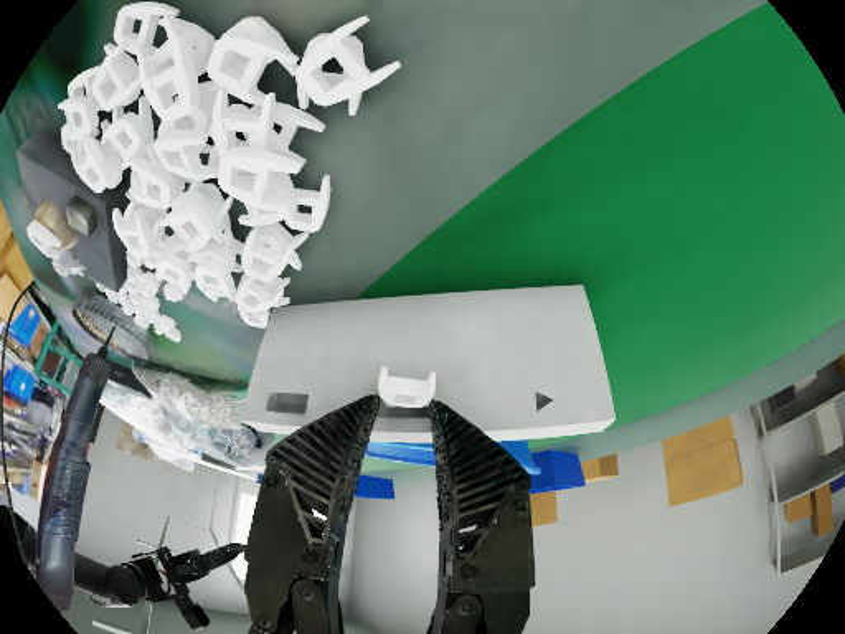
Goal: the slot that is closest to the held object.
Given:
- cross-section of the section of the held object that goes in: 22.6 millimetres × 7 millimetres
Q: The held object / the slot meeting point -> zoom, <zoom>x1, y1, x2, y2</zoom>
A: <zoom>310, 310, 480, 480</zoom>
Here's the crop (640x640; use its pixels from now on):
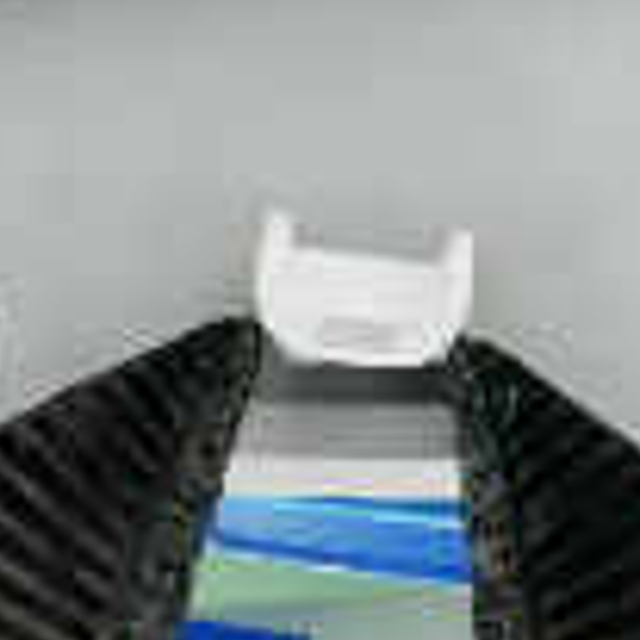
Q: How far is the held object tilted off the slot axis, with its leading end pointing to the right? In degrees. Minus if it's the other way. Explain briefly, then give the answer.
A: Leading end at [354, 337]
20 mm back along its center line: [362, 283]
If it were straight, that would be at [313, 275]
The difference has a component of 48.3 px to the right
At about 8.95 px/mm, that's 48.3 / 8.95 = 5.4 mm
Its tail end leans asin(5.4 / 20) = 16° that way, so its leading end points to the left
Answer: -16
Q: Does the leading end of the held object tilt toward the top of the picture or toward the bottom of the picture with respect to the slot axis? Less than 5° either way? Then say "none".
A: none
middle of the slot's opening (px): [348, 362]
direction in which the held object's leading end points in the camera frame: [-0.10, 0.53, 0.84]
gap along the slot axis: 9.2 mm
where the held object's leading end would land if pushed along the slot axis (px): [370, 361]
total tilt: 16°
